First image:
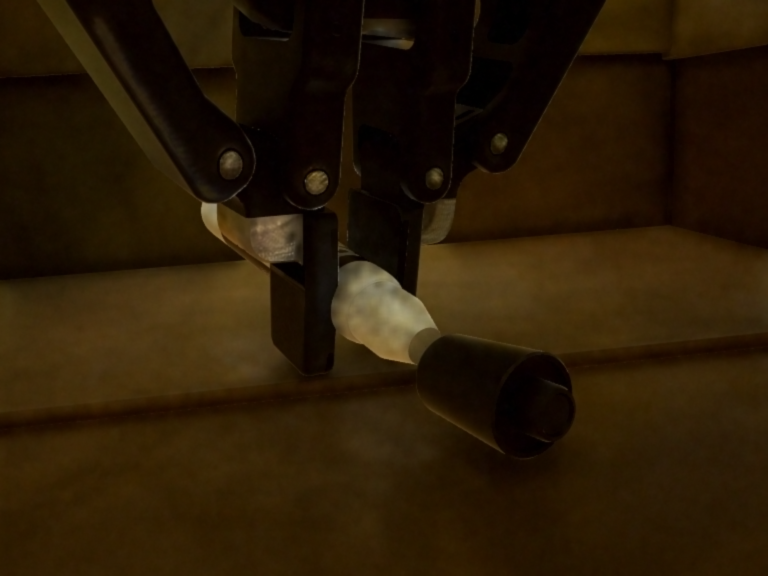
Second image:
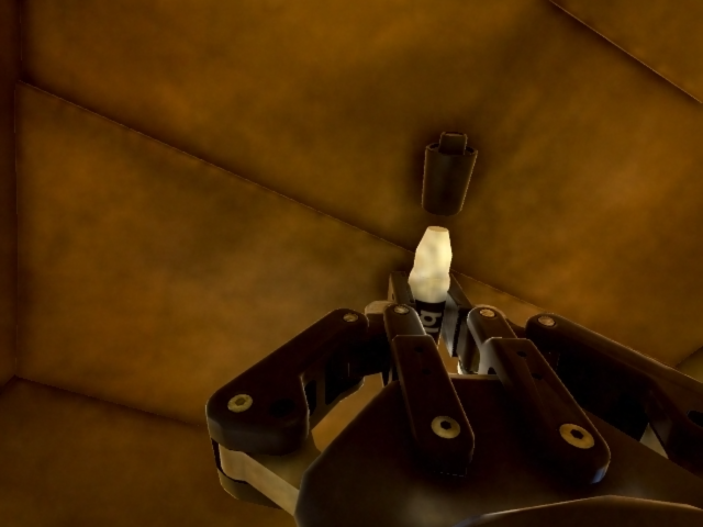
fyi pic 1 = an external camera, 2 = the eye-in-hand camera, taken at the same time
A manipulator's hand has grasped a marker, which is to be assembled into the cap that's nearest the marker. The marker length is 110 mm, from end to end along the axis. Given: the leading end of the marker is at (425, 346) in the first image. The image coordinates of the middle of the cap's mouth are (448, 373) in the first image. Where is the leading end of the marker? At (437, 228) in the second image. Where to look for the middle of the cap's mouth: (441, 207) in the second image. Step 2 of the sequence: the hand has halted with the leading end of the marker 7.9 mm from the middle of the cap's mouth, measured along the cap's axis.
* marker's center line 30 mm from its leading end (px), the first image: (352, 294)
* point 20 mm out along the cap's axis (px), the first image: (389, 350)
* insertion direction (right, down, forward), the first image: [0.55, 0.15, -0.82]
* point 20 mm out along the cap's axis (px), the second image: (433, 251)
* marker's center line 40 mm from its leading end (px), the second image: (422, 316)
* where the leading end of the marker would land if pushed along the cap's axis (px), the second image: (441, 210)
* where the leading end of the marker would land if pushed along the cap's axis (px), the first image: (450, 355)

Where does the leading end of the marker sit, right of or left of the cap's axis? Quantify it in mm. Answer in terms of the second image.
right, 0.3 mm

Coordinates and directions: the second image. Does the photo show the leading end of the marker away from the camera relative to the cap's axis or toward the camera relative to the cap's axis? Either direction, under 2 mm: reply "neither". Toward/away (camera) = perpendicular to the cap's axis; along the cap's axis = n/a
toward

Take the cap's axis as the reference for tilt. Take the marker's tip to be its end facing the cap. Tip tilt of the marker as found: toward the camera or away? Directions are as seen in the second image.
As found, the tip is tilted 11° away from the camera.

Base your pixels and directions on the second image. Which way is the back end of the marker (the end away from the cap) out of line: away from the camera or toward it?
Toward it
